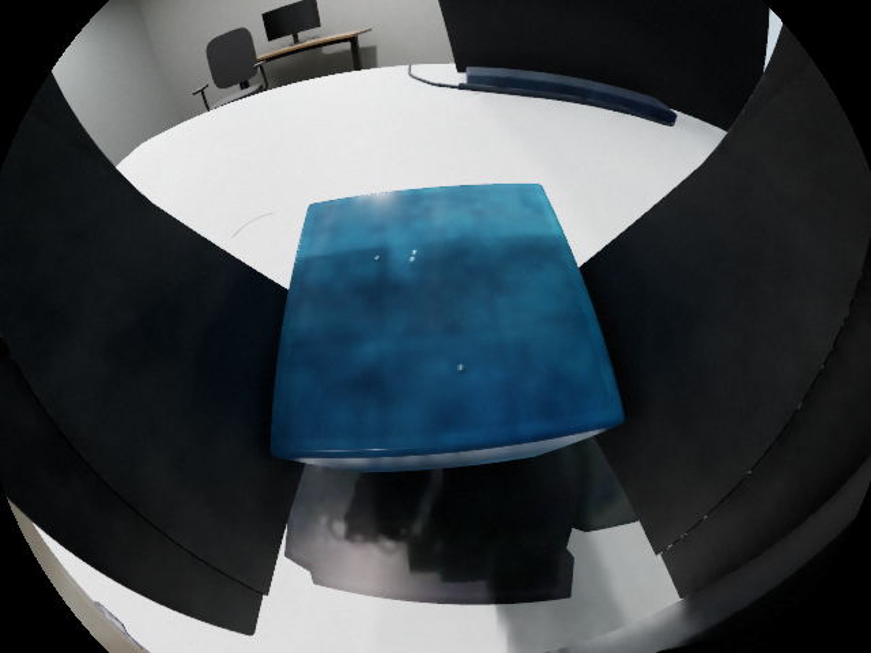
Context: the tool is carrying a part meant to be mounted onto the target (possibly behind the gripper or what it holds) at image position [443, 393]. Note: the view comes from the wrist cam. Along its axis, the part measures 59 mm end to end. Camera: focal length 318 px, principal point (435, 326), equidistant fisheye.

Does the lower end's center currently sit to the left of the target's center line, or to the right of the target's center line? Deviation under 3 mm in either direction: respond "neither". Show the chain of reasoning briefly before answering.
Lower end at (441, 383), target at (443, 393)
Gap along the axis ≈ 9.1 mm
Pushed straight on, it lands at (442, 392)
Its miss has a component of 1.4 px left
Scale that way ≈ 2.7 px/mm
Offset = 1.4 / 2.7 = 0.5 mm
So: neither
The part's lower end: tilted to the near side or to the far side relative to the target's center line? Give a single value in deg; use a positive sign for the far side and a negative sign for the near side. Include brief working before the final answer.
Lower end at (441, 383)
50 mm back along its center line: (436, 308)
If it were straight, that would be at (435, 290)
The difference has a component of 18.1 px to the near side
At about 3.8 px/mm, that's 18.1 / 3.8 = 4.8 mm
Its rear end leans asin(4.8 / 50) = 6° that way, so its lower end points to the far side
So: +6
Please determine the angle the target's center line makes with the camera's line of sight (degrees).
21°
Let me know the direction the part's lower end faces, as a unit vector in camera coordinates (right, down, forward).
[0.04, 0.46, 0.89]
